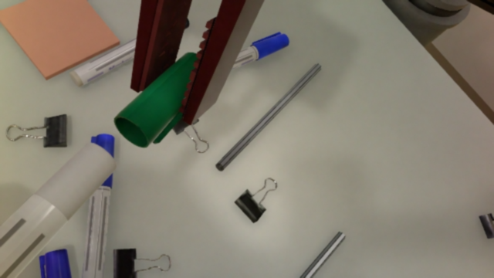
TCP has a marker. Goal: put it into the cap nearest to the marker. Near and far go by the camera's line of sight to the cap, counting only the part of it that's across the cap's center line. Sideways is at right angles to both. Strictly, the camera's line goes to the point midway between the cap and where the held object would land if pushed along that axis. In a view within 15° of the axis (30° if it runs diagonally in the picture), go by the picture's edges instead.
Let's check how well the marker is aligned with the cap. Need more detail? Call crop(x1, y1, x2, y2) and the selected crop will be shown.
crop(0, 58, 220, 278)
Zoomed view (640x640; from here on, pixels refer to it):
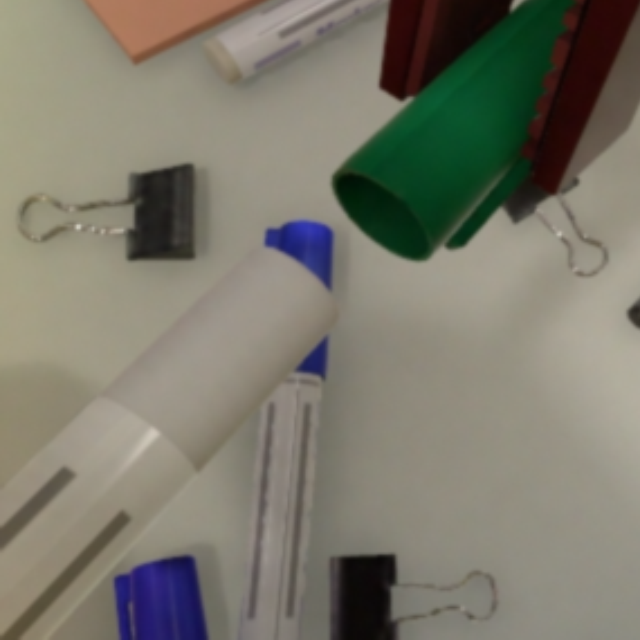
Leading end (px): (297, 283)
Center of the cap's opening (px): (382, 216)
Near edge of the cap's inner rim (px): (399, 199)
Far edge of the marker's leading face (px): (284, 297)
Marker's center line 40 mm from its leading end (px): (22, 562)
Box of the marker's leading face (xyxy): [252, 242, 343, 322]
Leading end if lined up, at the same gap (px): (310, 290)
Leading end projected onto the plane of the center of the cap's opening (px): (369, 210)
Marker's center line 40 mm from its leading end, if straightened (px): (21, 562)
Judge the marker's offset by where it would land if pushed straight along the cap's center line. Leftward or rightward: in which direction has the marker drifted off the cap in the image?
Leftward
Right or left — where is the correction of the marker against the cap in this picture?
Right
